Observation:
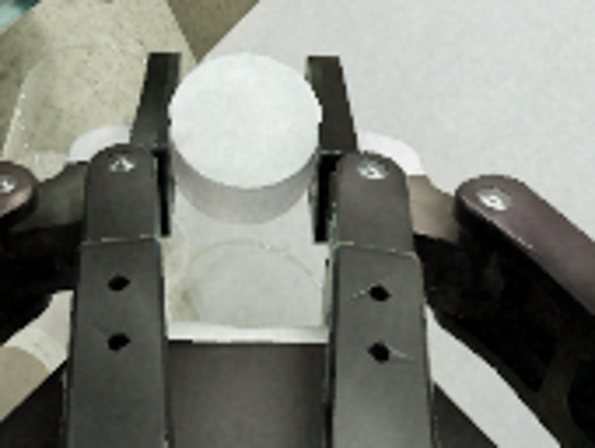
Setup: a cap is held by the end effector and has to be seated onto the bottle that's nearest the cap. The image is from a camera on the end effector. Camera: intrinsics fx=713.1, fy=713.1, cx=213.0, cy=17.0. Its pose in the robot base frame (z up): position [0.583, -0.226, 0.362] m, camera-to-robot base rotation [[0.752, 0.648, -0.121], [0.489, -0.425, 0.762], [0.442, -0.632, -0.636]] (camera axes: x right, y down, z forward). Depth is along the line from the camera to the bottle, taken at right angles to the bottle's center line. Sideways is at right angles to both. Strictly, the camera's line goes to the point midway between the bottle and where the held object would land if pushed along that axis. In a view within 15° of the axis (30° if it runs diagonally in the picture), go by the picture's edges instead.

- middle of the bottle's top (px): (144, 241)
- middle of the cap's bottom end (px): (242, 156)
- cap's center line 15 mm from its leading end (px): (245, 120)
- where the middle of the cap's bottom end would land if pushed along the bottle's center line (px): (169, 235)
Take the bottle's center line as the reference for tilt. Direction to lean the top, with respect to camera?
Away from the camera.
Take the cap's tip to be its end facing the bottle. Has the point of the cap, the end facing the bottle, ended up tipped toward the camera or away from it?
Away from it
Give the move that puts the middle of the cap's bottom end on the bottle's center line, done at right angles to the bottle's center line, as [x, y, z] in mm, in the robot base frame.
[-3.6, -5.8, 0.0]
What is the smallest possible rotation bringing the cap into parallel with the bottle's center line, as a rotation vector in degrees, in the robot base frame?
[-20, 18, 0]
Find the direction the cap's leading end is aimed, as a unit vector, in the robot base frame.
[0.30, 0.34, -0.89]
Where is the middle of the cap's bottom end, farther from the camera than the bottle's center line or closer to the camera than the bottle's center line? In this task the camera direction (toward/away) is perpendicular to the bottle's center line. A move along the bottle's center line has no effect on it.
farther
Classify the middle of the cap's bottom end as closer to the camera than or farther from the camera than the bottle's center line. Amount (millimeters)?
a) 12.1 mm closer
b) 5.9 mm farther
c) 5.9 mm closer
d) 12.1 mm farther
b
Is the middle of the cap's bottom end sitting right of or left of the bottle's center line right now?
right
